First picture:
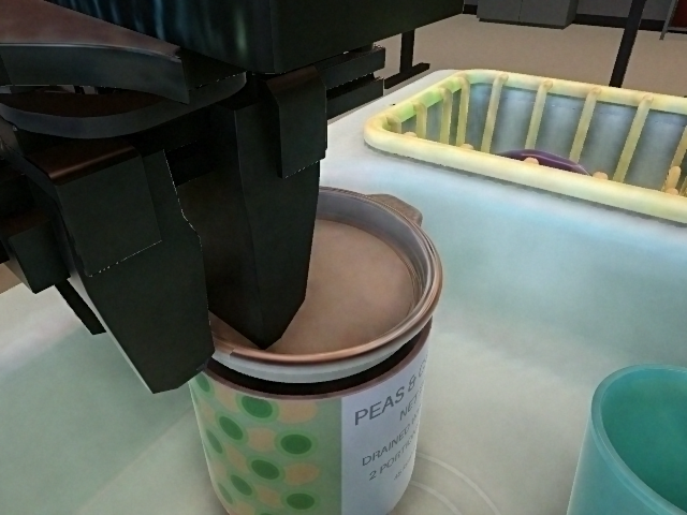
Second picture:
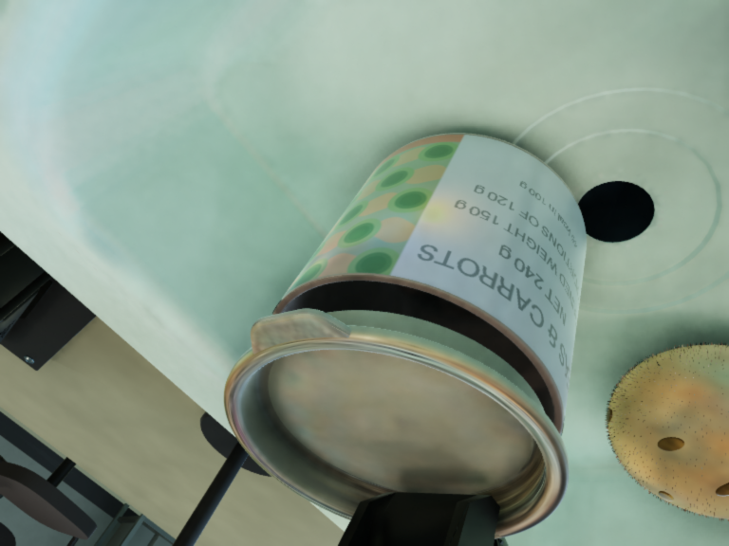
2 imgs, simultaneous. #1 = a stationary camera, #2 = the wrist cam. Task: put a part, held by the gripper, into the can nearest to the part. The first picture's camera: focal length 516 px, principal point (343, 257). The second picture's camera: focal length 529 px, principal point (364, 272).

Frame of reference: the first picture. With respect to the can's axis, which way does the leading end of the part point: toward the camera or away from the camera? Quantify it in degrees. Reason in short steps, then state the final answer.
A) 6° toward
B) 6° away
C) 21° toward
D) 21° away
If it were straight, the part would be seen about 54° from end-on
It's seen about 48° from end-on
Its rear end leans 54 - 48 = 6° toward the camera, so its leading end points away from the camera
Final answer: B
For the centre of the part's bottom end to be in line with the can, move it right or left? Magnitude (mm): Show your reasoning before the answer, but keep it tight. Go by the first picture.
Leading end at (303, 286), can at (306, 303)
Gap along the axis ≈ 5.5 mm
Pushed straight in, it lands at (304, 303)
Its miss has a component of 1.8 px left
Scale that way ≈ 4.0 px/mm
Offset = 1.8 / 4.0 = 0.4 mm
Final answer: right, 0.4 mm
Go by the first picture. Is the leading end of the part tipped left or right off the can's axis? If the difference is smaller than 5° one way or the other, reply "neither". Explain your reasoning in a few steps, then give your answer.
Leading end at (303, 286)
10 mm back along its center line: (303, 254)
If it were straight, that would be at (301, 251)
The difference has a component of 1.3 px right
At about 4.3 px/mm, that's 1.3 / 4.3 = 0.3 mm
Its rear end leans asin(0.3 / 10) = 2° that way, so its leading end points left
Final answer: neither
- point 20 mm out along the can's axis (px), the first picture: (303, 234)
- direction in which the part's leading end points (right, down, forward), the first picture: [-0.04, 0.78, 0.63]
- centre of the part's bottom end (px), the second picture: (394, 415)
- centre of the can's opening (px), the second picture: (402, 392)
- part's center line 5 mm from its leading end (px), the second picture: (388, 437)
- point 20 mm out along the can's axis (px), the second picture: (367, 478)
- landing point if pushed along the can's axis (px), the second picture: (403, 394)
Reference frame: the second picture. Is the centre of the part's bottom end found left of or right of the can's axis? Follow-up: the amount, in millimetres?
right, 0.3 mm
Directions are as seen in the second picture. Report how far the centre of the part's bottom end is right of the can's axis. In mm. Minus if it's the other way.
0.3
